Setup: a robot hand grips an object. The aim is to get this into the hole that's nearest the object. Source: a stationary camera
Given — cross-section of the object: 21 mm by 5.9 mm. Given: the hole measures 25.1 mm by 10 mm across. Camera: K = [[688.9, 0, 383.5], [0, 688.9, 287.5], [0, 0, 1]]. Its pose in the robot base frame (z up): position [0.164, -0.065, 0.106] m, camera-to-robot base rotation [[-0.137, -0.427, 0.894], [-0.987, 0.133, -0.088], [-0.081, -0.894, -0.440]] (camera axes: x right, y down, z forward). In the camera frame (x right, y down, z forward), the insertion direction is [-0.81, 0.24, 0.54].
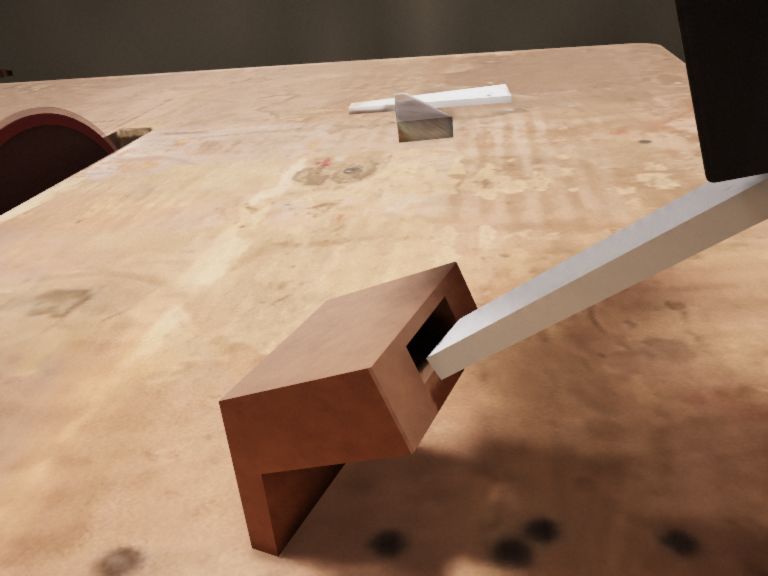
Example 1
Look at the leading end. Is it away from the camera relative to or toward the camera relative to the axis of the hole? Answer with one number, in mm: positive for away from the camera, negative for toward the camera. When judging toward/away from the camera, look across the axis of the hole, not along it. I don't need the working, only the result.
-1

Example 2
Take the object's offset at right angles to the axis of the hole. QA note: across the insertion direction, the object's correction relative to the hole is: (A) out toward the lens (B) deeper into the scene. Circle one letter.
B

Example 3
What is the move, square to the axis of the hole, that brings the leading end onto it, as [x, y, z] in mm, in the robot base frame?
[2.2, -0.2, 2.4]

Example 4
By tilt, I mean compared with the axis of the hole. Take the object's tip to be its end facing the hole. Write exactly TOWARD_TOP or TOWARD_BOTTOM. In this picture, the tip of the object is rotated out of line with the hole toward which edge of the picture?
TOWARD_BOTTOM

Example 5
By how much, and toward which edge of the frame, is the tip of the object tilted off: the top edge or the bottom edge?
13° toward the bottom edge

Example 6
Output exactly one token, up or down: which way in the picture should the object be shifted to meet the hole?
up

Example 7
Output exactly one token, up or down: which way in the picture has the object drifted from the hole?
down

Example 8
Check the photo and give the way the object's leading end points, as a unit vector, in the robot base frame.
[0.42, 0.69, -0.59]

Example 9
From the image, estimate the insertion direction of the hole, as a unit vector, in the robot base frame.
[0.49, 0.78, -0.39]

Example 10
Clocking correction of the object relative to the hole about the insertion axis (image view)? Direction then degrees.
CCW 4 deg

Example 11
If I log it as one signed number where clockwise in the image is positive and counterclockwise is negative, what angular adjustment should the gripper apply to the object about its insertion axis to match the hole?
-4°

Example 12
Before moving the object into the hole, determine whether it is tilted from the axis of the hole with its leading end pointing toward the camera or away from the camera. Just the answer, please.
away

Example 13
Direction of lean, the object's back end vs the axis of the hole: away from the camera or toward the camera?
toward

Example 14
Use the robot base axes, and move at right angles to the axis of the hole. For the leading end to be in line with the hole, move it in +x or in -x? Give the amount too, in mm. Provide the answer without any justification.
2 mm +x
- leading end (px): (450, 347)
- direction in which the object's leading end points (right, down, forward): [-0.69, 0.44, 0.57]
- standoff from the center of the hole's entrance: 4 mm
